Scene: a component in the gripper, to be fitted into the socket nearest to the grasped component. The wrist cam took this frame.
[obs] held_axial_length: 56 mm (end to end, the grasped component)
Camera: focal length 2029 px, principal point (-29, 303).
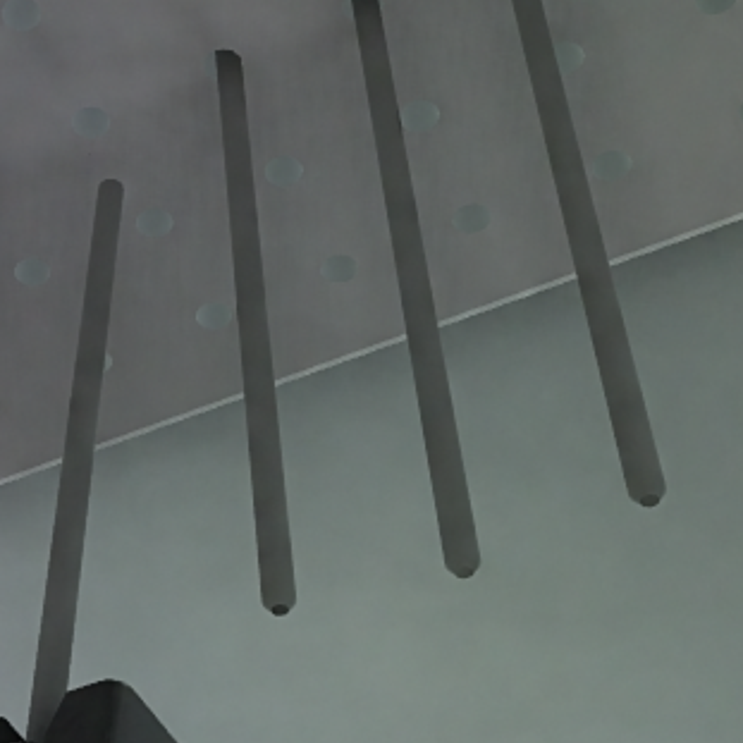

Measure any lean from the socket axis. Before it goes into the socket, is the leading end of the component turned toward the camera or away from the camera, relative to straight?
away

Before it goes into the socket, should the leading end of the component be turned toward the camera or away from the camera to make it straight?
toward

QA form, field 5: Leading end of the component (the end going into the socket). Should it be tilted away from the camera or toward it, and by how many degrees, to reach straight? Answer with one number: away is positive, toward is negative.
-4°

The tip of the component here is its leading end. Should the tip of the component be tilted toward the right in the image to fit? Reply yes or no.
no

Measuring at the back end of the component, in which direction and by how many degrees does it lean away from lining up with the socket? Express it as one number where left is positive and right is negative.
+3°

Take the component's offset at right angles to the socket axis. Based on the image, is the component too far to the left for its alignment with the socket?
No
